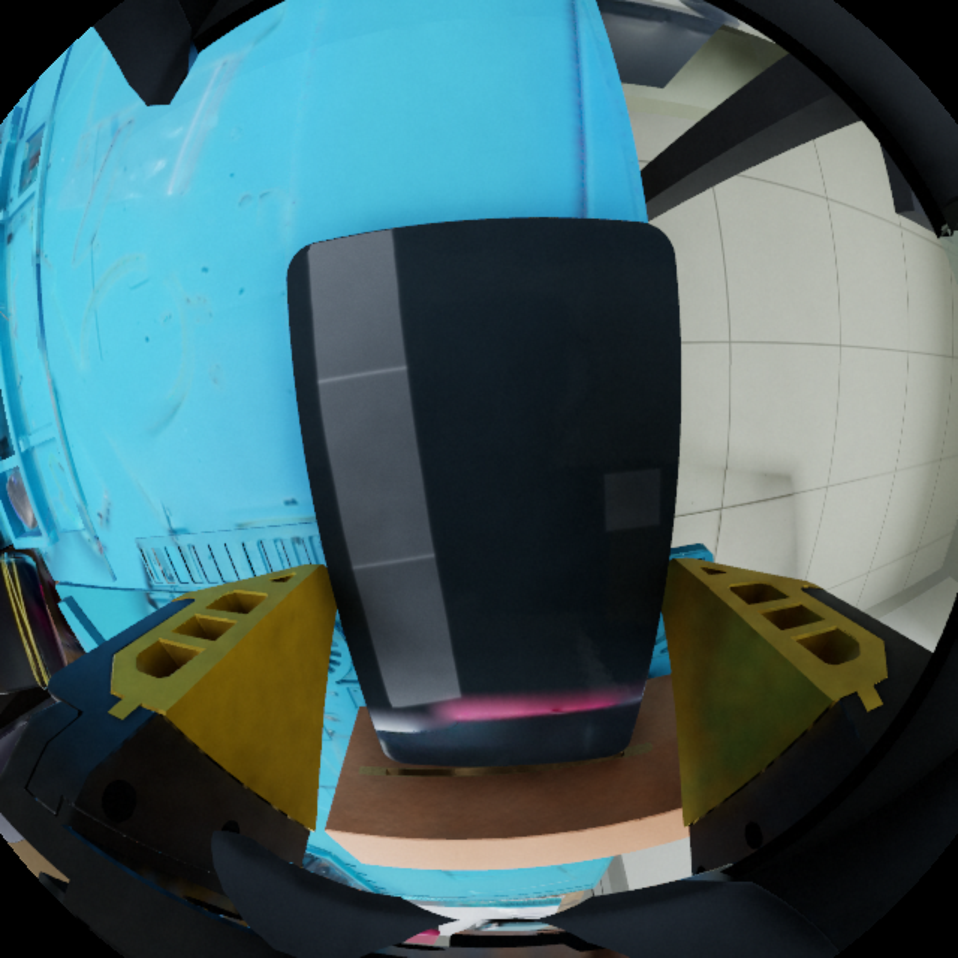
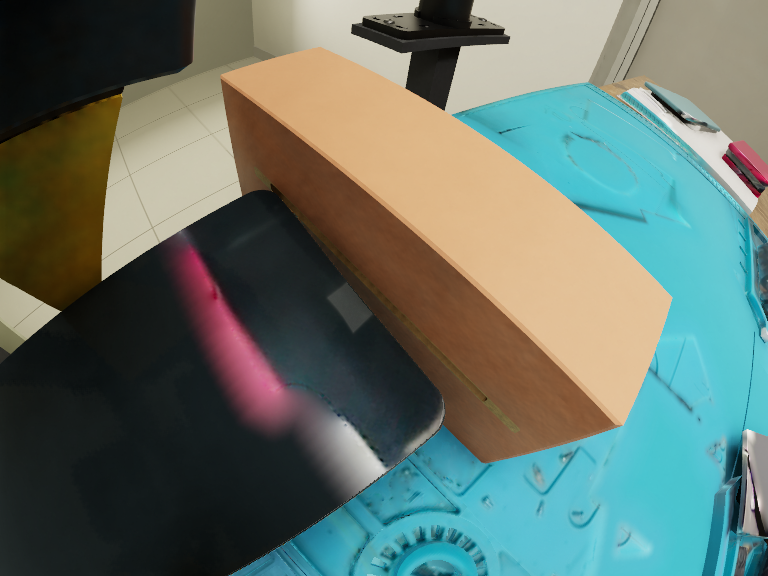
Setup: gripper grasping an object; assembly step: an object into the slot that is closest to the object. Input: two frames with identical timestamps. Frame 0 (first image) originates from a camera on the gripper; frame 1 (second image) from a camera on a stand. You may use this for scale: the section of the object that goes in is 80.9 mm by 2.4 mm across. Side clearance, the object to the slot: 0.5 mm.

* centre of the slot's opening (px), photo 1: (503, 769)
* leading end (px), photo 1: (506, 764)
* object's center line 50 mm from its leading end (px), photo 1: (502, 658)
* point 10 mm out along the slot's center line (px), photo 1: (500, 755)
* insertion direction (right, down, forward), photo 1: [0.14, 0.93, 0.34]
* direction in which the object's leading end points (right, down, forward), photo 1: [0.06, 0.96, 0.28]
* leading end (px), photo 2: (346, 279)
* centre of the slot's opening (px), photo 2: (360, 275)
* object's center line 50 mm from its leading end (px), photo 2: (168, 393)
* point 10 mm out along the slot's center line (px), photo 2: (327, 298)
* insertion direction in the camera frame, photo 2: [0.72, -0.53, 0.44]
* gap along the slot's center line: 3.0 mm
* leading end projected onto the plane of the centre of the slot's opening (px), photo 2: (356, 272)
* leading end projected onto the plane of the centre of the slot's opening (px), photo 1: (507, 768)

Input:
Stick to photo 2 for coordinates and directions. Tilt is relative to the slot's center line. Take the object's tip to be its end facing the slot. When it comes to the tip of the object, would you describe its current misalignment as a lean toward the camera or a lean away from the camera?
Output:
Toward

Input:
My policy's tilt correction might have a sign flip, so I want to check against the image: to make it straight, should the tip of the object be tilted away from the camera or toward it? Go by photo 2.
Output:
The tip should be tilted away from the camera.

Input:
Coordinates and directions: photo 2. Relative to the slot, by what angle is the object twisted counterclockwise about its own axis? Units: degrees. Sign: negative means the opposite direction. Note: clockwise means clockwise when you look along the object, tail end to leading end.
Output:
-1

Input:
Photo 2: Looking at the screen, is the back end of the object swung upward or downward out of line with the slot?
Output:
upward

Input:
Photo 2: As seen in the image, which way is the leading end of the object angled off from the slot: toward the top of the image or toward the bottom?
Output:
bottom

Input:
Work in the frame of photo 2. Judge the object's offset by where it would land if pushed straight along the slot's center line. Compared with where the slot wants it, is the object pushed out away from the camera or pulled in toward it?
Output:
Pushed out
